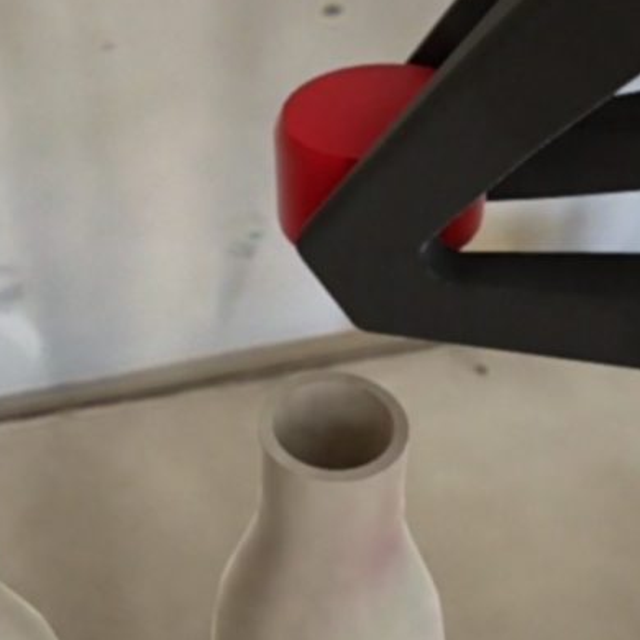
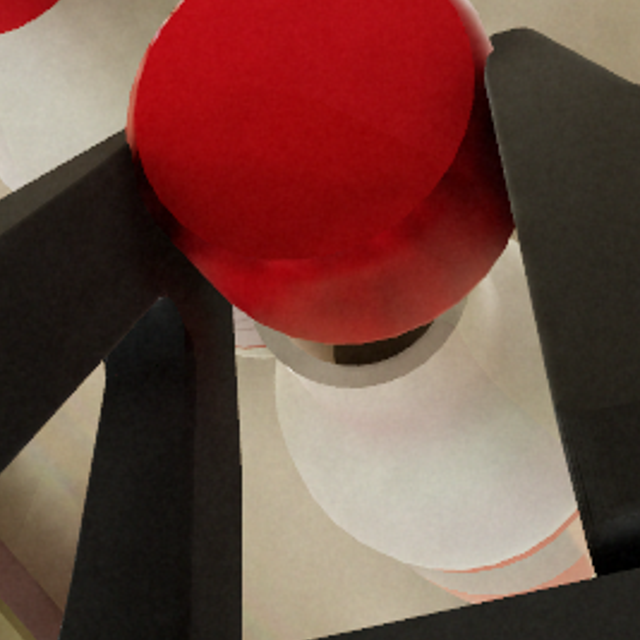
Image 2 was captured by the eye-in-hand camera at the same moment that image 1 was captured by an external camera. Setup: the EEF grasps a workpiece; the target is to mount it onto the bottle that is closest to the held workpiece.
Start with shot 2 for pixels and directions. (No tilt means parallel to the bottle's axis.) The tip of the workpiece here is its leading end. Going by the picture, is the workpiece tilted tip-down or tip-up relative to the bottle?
tip-down

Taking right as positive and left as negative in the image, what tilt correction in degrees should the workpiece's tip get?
-2°

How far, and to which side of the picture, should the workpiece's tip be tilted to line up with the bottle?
2° to the left

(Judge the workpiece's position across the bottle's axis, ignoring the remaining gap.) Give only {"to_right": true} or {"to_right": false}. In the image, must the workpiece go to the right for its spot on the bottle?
{"to_right": false}

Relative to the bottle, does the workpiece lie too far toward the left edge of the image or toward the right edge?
It lies too far toward the right edge.

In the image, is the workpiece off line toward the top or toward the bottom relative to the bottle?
Toward the bottom
